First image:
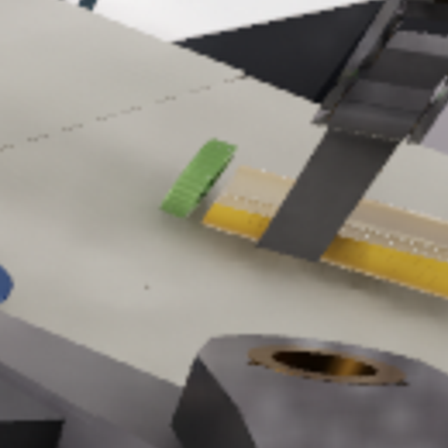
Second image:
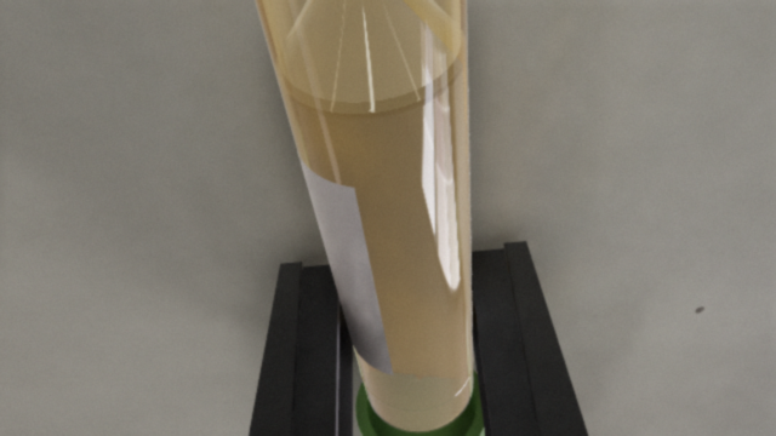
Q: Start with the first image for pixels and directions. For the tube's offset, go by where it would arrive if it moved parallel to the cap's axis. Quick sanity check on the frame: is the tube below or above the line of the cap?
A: Below

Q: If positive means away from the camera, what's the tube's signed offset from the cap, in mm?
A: +1.1 mm

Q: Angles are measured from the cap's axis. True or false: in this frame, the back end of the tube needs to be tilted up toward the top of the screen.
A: False

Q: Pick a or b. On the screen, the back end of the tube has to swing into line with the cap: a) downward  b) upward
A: a

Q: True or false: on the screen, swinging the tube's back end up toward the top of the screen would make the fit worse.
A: True
